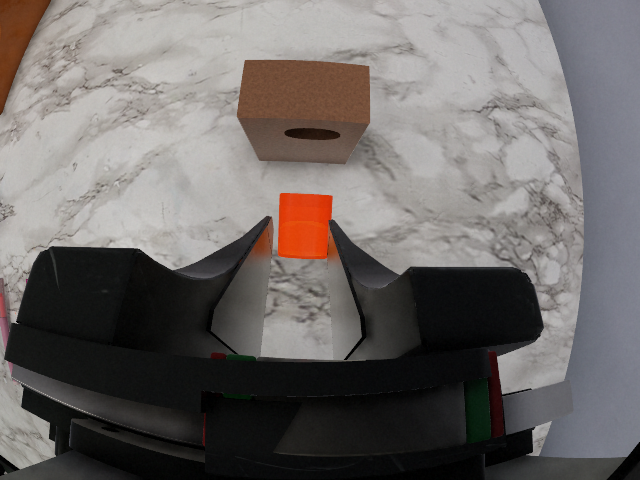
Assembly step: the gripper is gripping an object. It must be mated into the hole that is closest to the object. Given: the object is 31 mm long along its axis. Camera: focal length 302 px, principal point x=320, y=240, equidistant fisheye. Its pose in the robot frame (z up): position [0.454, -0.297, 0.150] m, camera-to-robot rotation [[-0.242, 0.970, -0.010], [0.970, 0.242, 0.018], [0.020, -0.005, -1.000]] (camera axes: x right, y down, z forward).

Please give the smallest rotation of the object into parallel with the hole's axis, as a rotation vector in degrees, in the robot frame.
[1, -6, 0]
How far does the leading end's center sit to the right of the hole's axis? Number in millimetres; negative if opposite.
-1.6
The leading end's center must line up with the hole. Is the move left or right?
right
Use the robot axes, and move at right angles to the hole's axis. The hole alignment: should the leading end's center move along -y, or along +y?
+y
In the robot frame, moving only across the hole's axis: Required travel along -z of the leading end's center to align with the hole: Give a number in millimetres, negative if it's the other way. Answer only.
-4.4
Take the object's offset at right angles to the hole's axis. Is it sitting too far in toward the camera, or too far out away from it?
Too far out away from it
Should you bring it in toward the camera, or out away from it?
In toward the camera
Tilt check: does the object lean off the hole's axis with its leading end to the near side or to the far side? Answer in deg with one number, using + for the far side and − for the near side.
-6
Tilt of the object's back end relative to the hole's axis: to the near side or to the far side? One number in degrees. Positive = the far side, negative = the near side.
6
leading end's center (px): x=306, y=194
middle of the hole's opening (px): x=312, y=134
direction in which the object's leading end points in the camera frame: [0.05, -0.99, -0.11]
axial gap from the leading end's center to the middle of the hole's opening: 29.8 mm
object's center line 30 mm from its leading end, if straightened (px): x=303, y=255
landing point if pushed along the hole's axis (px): x=308, y=137
